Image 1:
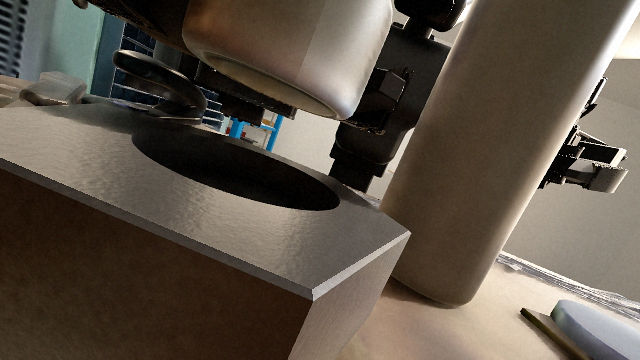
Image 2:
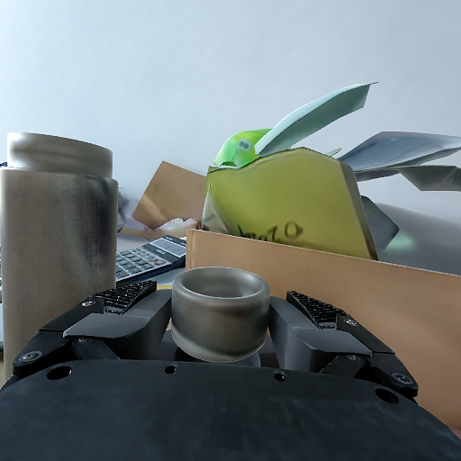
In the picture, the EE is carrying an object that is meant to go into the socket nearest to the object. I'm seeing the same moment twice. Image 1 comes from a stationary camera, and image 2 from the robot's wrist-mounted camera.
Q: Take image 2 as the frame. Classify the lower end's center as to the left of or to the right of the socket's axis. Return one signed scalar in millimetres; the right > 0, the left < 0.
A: -0.3
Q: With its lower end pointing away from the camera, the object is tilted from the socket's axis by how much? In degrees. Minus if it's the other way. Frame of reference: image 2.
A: 1
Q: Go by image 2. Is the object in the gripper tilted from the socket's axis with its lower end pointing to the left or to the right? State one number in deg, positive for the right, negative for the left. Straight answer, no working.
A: 1
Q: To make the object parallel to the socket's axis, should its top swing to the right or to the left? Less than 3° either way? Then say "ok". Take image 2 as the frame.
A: ok
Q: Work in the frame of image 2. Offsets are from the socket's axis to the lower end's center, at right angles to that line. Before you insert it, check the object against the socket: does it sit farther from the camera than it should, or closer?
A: Closer
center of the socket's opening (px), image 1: (252, 165)
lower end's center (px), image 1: (273, 91)
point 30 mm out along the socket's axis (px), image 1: (282, 76)
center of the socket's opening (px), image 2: (217, 355)
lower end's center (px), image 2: (218, 332)
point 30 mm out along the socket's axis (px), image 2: (220, 316)
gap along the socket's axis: 26.3 mm
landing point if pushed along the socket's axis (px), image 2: (216, 369)
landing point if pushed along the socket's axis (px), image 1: (250, 156)
